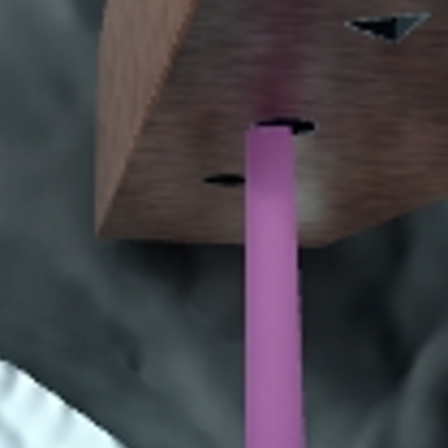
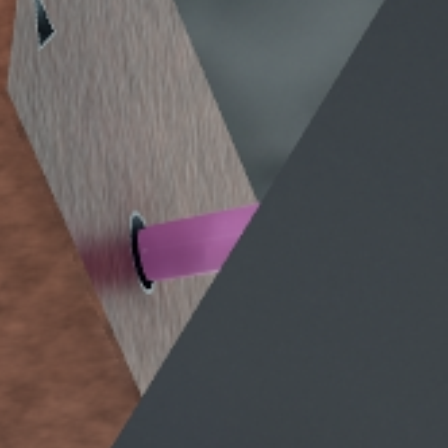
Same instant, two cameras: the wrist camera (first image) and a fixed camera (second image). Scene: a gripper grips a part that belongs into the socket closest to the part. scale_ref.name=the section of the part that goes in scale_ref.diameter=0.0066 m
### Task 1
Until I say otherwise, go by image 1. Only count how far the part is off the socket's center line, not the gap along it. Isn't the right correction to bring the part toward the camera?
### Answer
No
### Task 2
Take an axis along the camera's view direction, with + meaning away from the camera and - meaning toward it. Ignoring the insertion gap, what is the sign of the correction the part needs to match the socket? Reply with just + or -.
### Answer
+
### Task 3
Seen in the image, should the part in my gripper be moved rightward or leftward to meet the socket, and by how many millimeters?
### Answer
Rightward, 2 mm
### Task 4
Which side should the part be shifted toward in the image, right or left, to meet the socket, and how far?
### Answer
Right, 2 mm
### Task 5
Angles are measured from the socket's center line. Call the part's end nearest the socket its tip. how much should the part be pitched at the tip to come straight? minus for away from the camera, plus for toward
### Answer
-4°
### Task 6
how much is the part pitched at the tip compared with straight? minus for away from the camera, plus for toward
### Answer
+4°
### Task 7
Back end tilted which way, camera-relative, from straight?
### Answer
Away from the camera.
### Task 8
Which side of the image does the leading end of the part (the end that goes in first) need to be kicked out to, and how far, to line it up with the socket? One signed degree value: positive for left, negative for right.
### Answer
-3°
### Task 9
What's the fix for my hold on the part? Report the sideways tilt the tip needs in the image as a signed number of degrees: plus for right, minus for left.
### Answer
3°
